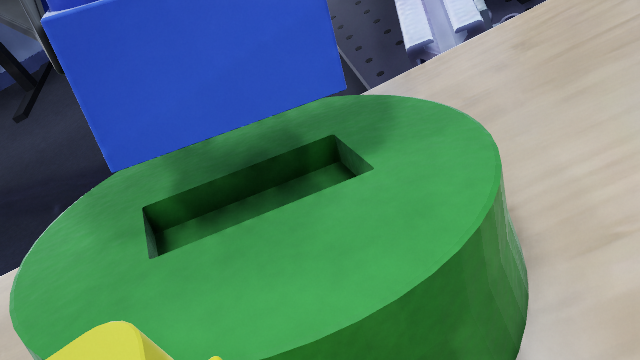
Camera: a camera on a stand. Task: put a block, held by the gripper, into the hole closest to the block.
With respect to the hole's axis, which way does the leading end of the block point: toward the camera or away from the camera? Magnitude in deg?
Away, 1°
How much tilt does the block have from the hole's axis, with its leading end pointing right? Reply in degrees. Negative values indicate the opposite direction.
-1
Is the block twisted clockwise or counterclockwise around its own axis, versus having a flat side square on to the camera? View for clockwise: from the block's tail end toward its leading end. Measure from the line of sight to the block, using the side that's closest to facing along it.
Counterclockwise
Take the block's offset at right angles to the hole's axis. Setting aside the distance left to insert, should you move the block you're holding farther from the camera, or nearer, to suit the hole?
Farther
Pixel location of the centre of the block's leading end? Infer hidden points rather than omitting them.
(223, 112)
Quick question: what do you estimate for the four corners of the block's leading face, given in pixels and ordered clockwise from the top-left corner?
(110, 134), (310, 64), (348, 89), (111, 174)
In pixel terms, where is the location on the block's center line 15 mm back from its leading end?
(205, 61)
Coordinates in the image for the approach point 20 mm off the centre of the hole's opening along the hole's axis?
(231, 129)
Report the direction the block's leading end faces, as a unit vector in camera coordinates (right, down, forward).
[0.24, 0.85, 0.46]
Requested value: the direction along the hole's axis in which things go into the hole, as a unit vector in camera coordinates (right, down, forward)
[0.25, 0.86, 0.45]
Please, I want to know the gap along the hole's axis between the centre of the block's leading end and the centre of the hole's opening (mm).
25.8 mm
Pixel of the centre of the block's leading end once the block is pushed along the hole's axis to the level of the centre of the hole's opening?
(251, 192)
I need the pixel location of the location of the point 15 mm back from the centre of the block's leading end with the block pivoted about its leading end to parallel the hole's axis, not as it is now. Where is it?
(205, 61)
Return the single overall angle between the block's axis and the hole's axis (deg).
1°
